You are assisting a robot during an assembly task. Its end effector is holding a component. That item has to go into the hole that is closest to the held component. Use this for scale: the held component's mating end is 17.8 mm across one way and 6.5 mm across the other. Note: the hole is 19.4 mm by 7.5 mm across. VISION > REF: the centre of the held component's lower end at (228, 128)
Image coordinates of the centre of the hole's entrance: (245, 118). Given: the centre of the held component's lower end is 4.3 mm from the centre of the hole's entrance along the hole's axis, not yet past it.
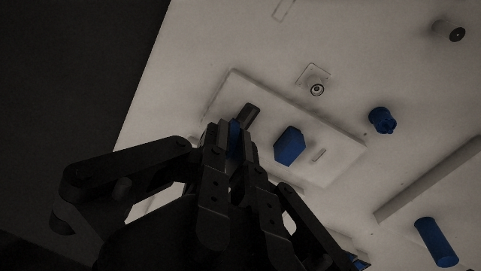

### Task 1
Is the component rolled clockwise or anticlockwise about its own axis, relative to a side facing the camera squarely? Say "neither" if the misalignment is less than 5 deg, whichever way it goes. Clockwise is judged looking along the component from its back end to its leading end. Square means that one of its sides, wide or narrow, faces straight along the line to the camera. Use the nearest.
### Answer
clockwise
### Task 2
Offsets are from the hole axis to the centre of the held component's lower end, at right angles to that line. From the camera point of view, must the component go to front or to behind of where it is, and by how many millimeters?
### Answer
To front, 7 mm
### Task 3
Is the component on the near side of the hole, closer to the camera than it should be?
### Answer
No
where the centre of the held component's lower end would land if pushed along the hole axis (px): (229, 124)
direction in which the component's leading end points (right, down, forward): [0.03, -0.58, 0.81]
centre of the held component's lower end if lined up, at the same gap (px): (245, 121)
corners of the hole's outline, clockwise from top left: (248, 105), (257, 110), (243, 130), (234, 125)
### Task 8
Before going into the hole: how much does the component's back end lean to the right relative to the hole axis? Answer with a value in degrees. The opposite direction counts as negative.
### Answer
1
